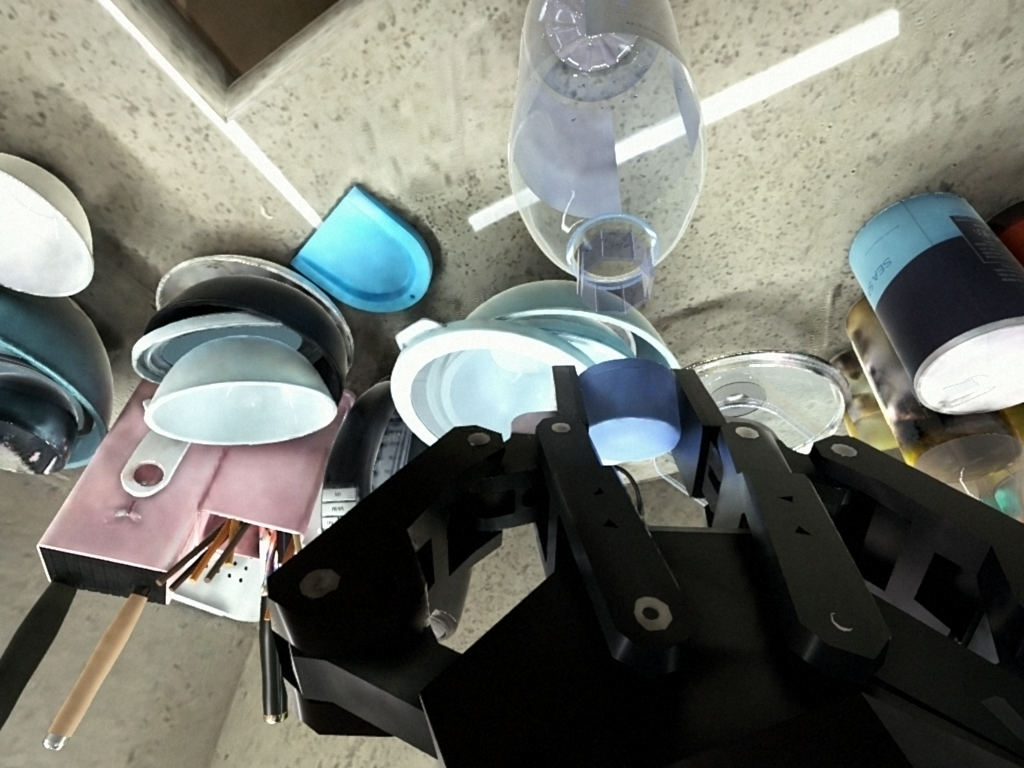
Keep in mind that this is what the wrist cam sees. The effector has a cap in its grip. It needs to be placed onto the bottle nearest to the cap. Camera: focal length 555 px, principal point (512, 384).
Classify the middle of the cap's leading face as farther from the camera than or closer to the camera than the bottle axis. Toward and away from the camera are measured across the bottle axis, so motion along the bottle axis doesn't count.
farther
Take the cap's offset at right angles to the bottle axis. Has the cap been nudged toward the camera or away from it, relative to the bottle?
Away from it
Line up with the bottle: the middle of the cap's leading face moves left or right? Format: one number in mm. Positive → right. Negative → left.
0
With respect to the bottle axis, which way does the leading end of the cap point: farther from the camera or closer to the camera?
closer
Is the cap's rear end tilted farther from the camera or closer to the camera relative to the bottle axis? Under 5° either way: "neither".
farther
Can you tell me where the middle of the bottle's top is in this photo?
(614, 287)
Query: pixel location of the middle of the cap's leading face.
(623, 385)
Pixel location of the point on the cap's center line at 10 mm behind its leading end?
(625, 415)
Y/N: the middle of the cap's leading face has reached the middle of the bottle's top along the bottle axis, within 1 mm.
no
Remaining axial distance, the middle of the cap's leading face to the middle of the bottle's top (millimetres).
29 mm
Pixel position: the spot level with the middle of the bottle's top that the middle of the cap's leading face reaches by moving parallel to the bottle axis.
(617, 318)
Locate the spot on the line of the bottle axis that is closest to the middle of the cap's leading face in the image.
(620, 355)
